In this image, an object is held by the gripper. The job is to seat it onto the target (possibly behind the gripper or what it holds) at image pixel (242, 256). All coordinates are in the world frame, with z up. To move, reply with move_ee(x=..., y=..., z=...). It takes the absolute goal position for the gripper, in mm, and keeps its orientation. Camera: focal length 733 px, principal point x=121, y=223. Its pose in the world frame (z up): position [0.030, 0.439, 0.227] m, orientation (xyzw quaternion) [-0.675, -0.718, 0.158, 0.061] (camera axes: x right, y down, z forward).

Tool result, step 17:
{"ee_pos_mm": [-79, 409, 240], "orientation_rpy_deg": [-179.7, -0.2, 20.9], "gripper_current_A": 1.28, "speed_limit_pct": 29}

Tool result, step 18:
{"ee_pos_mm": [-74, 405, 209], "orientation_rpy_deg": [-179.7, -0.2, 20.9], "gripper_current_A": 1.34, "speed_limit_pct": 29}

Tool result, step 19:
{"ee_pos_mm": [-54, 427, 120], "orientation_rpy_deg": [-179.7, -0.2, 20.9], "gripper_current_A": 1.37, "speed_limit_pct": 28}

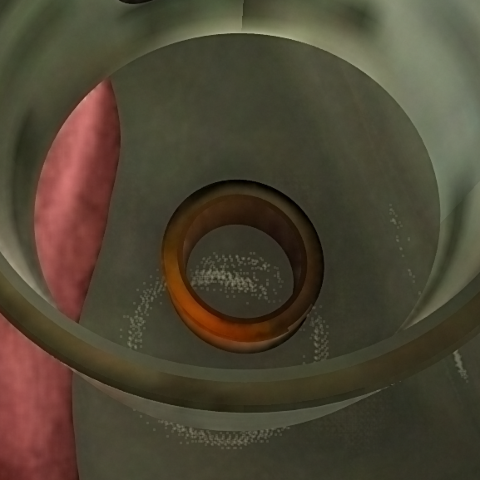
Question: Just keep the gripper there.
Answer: move_ee(x=-54, y=427, z=120)

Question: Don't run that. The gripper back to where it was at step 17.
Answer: move_ee(x=-79, y=409, z=240)

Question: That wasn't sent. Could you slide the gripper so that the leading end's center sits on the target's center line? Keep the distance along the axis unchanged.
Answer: move_ee(x=-62, y=431, z=120)
